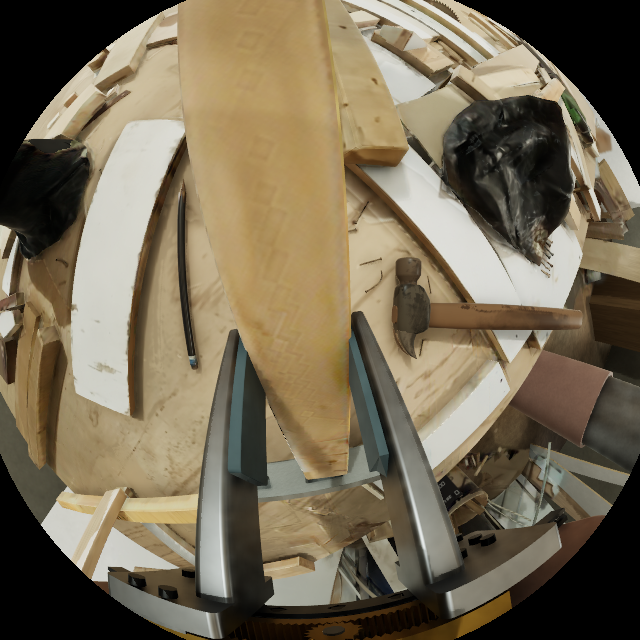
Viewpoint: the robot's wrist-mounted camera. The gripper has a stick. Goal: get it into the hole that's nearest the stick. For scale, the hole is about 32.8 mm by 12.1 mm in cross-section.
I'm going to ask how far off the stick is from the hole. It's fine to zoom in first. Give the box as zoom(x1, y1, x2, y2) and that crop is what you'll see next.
zoom(260, 390, 370, 500)
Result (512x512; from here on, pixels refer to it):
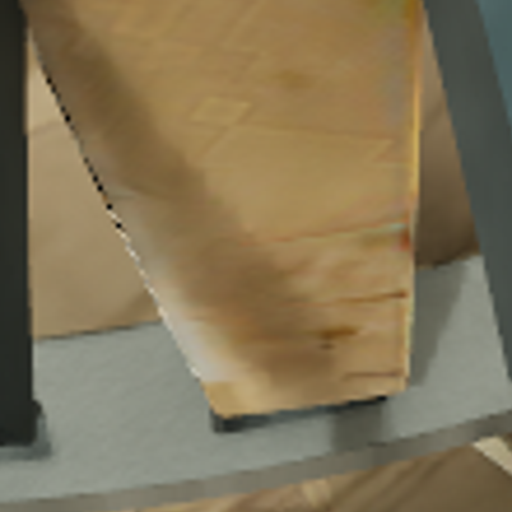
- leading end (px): [308, 376]
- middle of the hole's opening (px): [294, 389]
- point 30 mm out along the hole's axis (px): [282, 360]
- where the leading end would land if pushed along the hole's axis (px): [314, 394]
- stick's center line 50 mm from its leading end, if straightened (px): [287, 310]
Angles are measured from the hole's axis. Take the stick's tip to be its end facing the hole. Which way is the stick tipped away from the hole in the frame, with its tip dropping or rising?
dropping
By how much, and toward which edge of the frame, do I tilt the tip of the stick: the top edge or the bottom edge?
5° toward the top edge
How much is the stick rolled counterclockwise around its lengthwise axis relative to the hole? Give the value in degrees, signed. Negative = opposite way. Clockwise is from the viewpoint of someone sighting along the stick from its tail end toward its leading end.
-4
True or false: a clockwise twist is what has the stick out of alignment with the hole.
True
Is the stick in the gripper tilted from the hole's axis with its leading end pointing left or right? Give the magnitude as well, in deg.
0°
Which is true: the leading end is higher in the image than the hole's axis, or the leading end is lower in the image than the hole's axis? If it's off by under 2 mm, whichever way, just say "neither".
neither
